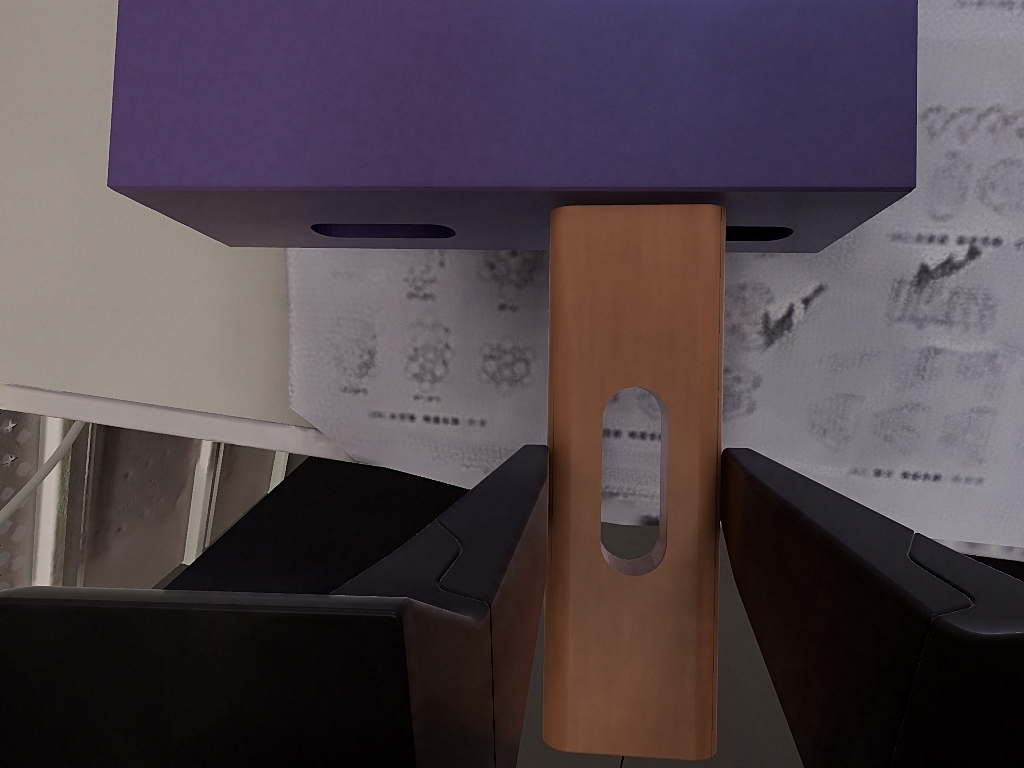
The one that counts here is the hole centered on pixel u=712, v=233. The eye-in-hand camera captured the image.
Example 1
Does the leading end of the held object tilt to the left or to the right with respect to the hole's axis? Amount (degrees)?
0 degrees
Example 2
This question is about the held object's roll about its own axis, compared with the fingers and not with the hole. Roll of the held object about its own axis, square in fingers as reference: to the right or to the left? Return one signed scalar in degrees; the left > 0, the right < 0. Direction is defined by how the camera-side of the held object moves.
2
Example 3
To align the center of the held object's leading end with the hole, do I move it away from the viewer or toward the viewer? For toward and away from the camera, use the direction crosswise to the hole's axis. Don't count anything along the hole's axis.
Away
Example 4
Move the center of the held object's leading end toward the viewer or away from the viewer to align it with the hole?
Away
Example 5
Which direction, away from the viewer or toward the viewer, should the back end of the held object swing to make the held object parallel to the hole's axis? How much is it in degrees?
Toward, 3 degrees
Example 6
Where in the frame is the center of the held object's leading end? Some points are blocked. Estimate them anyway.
(636, 212)
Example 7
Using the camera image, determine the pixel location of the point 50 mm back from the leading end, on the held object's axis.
(631, 509)
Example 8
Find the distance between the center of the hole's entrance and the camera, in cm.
13.4 cm
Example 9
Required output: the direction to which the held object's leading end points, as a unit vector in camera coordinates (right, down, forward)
[0.01, -1.00, -0.01]
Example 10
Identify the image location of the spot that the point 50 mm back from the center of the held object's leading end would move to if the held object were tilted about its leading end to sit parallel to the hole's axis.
(628, 512)
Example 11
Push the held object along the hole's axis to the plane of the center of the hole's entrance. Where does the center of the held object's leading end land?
(636, 203)
